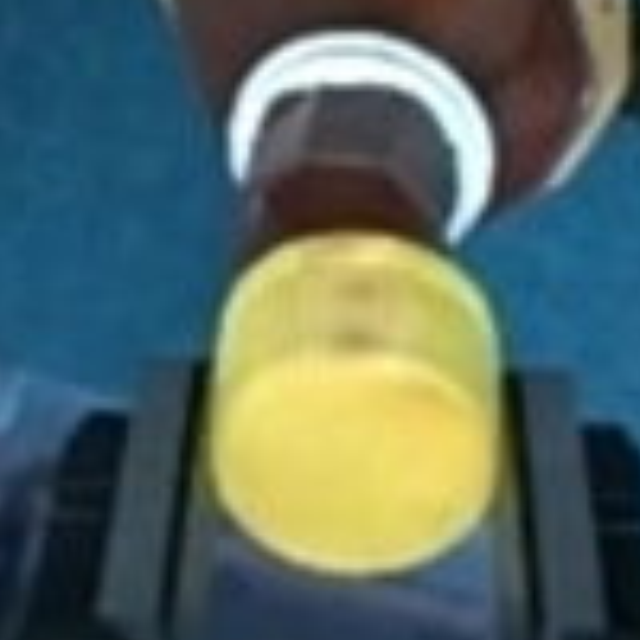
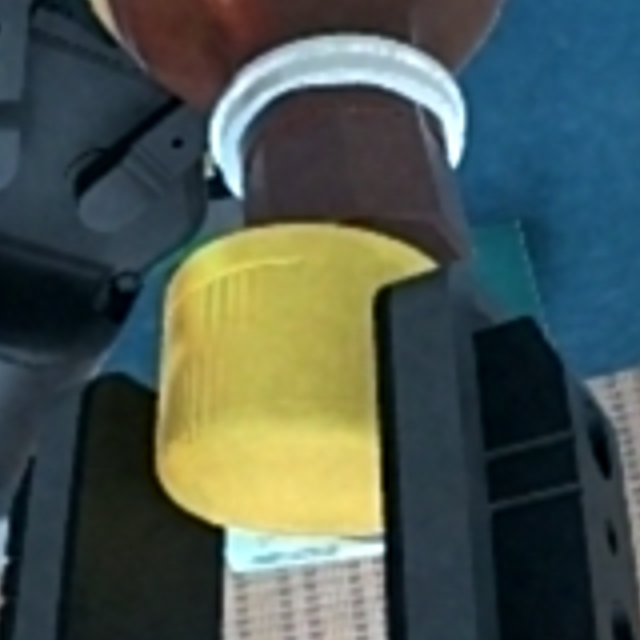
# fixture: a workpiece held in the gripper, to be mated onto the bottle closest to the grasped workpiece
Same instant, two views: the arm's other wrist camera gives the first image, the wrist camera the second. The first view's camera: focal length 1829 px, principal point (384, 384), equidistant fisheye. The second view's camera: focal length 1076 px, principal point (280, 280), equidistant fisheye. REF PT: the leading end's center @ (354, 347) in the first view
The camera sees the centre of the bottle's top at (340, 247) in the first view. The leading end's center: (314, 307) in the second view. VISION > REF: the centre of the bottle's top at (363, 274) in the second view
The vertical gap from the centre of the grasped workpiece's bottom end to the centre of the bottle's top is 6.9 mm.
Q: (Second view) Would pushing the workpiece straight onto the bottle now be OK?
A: Not yet. Tilt the workpiece's rear end 6° to the right, pivoting on its leading end. Move the workpiece 0.55 cm to the right and 0.62 cm further from the camera. Then guide it straight on.

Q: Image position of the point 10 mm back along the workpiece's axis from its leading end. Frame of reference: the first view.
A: (351, 410)

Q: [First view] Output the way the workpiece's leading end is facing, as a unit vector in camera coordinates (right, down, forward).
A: [0.02, -0.65, 0.76]

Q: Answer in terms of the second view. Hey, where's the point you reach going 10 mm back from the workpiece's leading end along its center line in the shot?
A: (315, 395)

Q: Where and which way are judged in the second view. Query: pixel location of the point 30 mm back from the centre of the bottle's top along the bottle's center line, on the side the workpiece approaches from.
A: (404, 537)

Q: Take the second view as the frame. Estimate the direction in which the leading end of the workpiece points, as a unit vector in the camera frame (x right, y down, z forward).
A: [0.01, -0.83, 0.56]

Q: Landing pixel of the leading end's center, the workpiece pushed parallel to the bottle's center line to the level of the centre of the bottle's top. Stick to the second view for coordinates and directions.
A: (307, 250)

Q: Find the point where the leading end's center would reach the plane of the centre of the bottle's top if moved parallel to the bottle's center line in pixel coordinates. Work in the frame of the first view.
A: (360, 311)

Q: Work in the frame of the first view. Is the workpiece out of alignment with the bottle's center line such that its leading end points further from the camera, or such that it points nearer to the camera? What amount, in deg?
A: 4° nearer

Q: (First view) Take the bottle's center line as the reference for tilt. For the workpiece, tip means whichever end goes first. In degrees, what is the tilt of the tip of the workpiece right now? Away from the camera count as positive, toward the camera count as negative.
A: -4°

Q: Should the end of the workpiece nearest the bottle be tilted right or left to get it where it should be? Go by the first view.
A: right

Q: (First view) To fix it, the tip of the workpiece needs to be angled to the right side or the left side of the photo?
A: It needs to be angled to the right side.
